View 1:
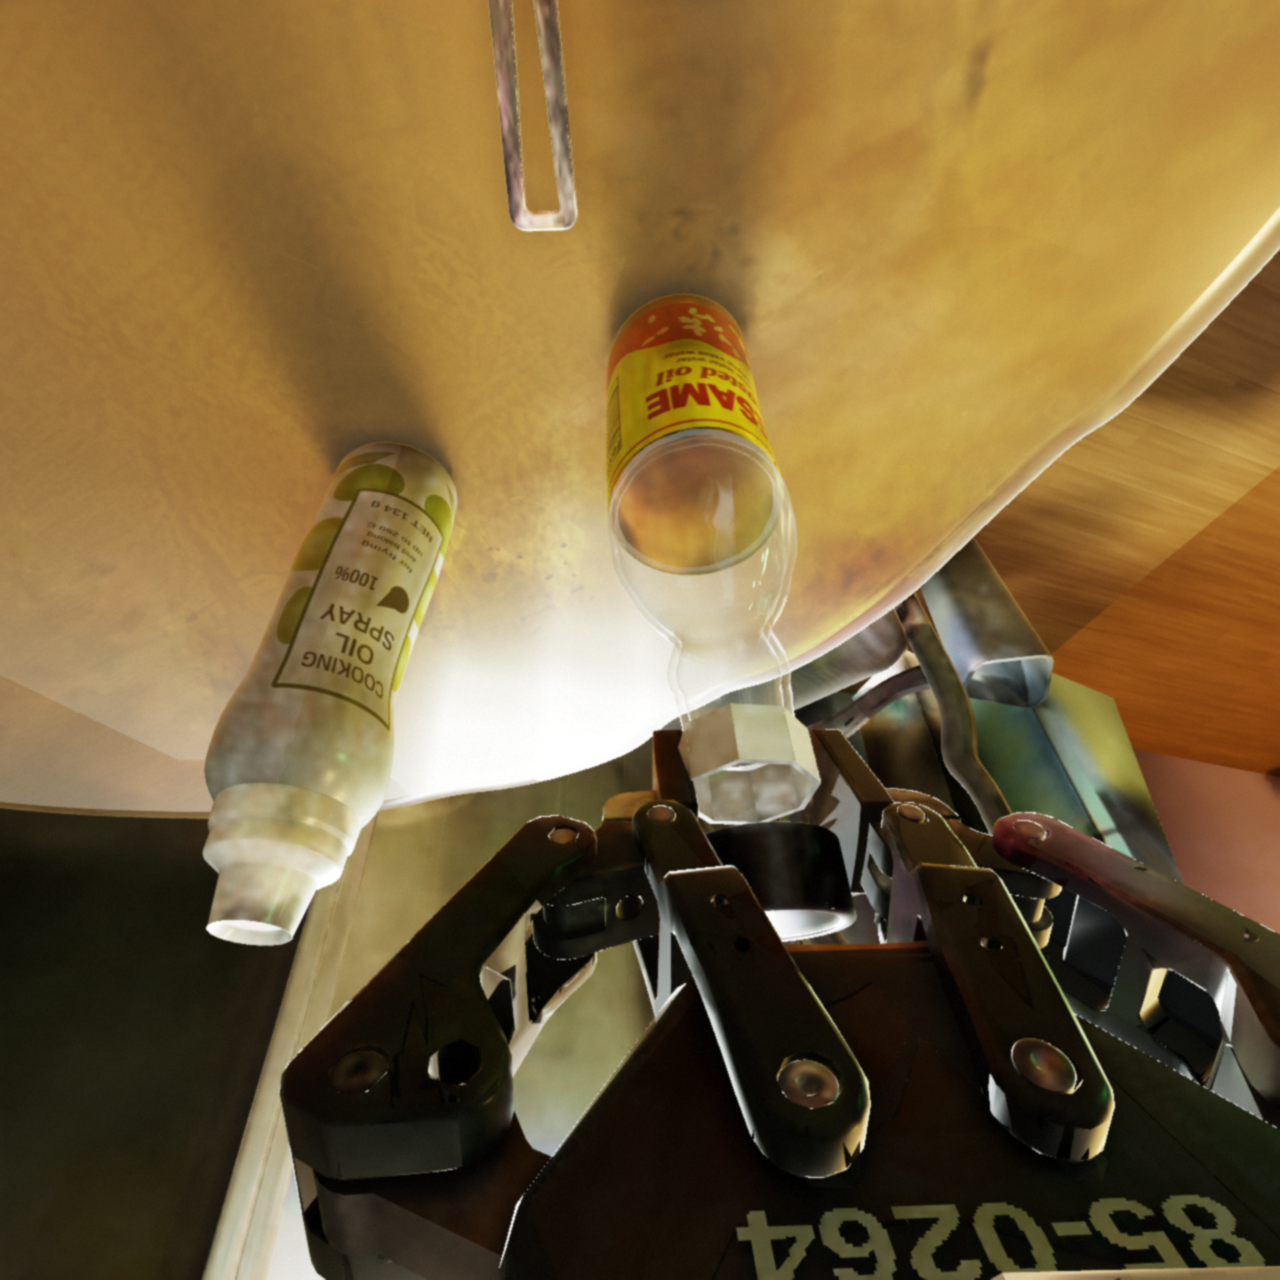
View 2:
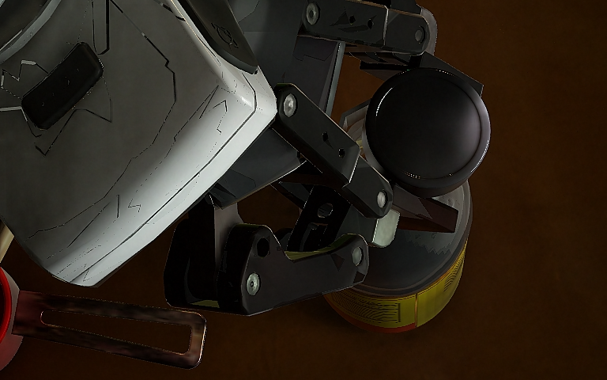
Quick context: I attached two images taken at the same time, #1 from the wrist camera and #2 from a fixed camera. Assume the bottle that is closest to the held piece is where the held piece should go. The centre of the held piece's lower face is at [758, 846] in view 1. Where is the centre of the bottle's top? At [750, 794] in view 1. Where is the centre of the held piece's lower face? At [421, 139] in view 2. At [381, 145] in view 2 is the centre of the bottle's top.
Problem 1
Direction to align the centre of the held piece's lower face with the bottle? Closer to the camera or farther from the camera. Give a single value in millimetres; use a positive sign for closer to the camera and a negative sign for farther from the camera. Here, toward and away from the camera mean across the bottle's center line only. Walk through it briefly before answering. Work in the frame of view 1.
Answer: View 1: leading end at [758, 846], bottle at [750, 794]
View 2: leading end at [421, 139], bottle at [381, 145]
Let g be the gap along the axis, d the offset away from view 1's camera, and s the offset to the right in view 1
s ≈ -0.1 mm
In view 1 it looks 11.4 mm out along the axis: 0.88 g + 0.47 d = 11.4
In view 2 it looks 11.8 mm across the axis (right is positive): 1.0 d + 0.06 s = 11.8
Solving: g = 6.6 mm, d = 11.8 mm
=> 11.8

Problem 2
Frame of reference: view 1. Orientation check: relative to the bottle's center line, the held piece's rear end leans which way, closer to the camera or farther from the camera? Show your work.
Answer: Leading end at [758, 846]
10 mm back along its center line: [765, 893]
If it were straight, that would be at [765, 891]
The difference has a component of 2.1 px farther from the camera
At about 1.74 px/mm, that's 2.1 / 1.74 = 1.2 mm
Its rear end leans asin(1.2 / 10) = 7° that way, so its leading end points closer to the camera
=> farther
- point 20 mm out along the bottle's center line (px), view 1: [765, 886]
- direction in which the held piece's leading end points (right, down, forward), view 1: [-0.04, -0.82, 0.57]
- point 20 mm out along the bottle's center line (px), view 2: [380, 130]
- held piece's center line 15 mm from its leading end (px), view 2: [428, 128]
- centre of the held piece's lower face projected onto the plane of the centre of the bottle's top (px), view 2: [421, 144]
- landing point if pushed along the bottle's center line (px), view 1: [753, 818]

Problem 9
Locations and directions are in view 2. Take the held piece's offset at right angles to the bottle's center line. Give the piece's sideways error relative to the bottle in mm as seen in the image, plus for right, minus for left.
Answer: +11.8 mm

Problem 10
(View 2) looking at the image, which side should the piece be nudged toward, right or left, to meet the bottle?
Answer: left
